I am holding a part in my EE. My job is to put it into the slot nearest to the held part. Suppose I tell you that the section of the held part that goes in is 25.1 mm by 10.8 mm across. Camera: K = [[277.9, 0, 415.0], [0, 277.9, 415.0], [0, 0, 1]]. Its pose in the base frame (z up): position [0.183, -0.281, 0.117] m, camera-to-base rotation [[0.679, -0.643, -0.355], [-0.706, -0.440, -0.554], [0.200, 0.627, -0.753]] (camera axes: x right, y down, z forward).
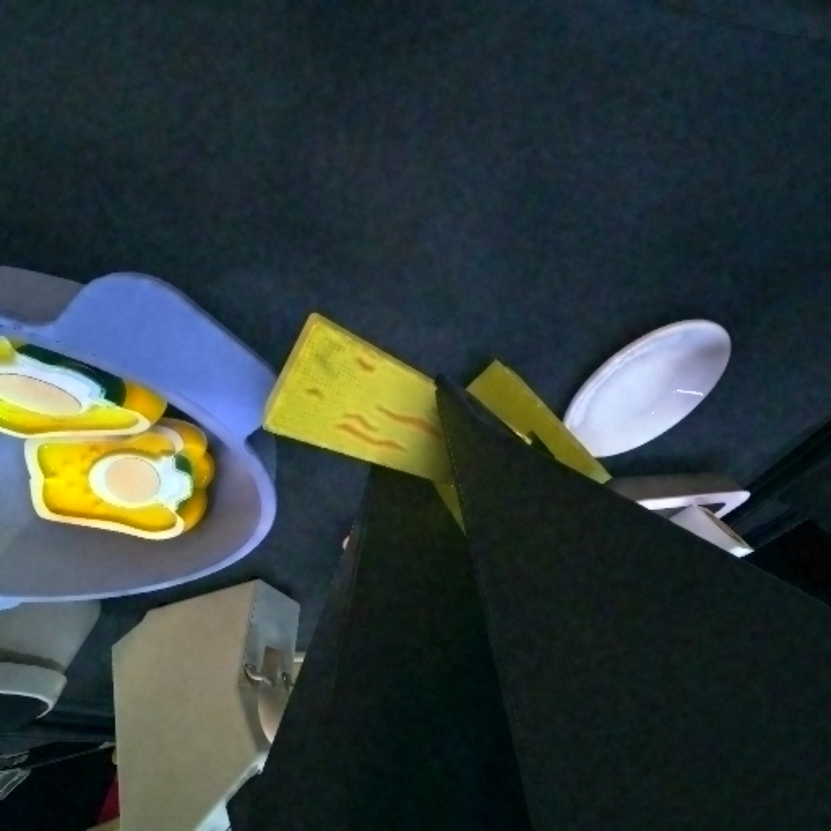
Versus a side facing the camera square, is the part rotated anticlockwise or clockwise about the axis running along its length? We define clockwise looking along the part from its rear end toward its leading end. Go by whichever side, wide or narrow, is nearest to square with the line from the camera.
clockwise
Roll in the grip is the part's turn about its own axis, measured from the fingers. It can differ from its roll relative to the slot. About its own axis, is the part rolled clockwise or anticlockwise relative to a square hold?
anticlockwise
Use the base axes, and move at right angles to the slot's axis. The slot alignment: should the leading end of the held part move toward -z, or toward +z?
+z
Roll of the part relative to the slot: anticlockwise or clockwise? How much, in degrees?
anticlockwise, 14°
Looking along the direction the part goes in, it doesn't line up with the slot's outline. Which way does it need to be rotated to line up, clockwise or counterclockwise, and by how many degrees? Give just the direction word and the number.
clockwise 14
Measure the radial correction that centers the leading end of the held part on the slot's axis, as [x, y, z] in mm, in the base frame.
[1.2, -0.4, 2.1]
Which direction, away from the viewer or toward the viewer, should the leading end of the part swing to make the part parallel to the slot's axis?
away
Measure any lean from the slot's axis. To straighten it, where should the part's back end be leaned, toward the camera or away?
It should be leaned toward the camera.
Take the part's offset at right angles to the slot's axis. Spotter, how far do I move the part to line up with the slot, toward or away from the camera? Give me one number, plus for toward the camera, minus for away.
+2 mm
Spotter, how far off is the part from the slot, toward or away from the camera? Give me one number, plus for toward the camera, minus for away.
-2 mm
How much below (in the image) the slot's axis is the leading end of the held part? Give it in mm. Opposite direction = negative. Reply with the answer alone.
0
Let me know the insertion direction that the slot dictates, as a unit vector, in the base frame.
[0.04, -0.97, -0.22]
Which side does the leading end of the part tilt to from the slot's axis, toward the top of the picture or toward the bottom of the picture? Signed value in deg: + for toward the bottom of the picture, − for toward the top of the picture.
4
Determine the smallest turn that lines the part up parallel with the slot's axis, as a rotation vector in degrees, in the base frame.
[10, 1, -3]
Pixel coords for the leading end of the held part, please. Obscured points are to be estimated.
(501, 461)
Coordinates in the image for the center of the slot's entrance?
(513, 466)
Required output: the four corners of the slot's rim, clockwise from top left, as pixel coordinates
(477, 473), (532, 429), (555, 457), (494, 501)
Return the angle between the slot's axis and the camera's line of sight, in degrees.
25°
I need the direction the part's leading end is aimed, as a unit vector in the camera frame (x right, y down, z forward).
[0.76, 0.35, 0.55]
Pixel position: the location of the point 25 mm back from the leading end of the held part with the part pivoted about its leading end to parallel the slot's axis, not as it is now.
(462, 448)
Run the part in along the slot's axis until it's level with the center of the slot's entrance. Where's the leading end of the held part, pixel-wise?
(507, 463)
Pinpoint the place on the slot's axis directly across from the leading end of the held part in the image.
(507, 464)
